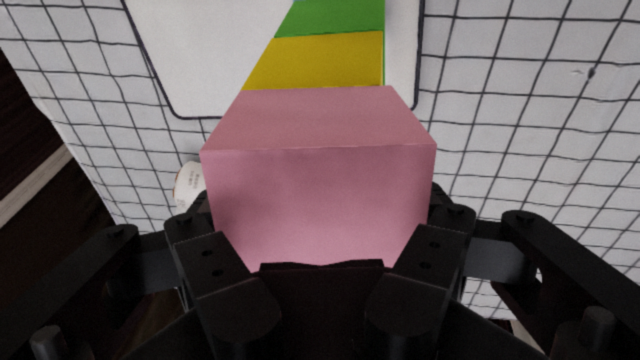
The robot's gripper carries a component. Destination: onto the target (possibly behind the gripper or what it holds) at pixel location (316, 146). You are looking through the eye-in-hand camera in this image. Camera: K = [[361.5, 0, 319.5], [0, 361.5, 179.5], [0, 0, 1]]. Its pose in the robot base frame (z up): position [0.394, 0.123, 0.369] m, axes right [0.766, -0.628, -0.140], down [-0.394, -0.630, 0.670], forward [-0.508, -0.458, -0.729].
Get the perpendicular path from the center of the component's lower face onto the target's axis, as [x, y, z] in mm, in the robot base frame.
[-6.3, -2.4, 0.0]
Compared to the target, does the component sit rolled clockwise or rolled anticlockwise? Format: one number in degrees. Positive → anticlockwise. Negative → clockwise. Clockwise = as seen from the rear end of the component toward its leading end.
-4.3
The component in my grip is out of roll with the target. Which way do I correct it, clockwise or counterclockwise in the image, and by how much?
Counterclockwise, by 4.3°.
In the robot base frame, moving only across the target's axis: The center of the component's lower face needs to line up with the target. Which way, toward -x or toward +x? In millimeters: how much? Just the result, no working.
-x, 6.3 mm
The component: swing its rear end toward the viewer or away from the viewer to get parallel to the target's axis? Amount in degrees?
Away, 15.8 deg
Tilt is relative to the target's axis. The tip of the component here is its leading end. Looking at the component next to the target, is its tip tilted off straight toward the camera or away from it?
Its tip is tilted off away from the camera.
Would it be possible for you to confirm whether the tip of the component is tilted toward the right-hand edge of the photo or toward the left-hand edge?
It is tilted toward the left-hand edge.
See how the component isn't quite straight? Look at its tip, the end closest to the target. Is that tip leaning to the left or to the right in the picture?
Left
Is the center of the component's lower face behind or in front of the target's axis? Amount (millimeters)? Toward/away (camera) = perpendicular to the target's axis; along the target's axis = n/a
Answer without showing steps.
In front, 6.4 mm
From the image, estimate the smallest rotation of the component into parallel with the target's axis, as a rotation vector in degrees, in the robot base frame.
[5, -16, 0]
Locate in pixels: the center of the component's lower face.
(318, 156)
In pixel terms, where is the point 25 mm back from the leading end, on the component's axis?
(319, 180)
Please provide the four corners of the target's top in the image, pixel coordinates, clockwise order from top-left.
(238, 90), (381, 83), (382, 194), (268, 192)
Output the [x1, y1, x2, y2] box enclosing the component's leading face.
[239, 84, 392, 217]
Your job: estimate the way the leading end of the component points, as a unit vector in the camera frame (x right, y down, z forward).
[-0.02, -0.47, 0.88]
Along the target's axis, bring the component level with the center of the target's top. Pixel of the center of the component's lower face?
(322, 138)
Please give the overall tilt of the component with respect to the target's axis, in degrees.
16.8 deg
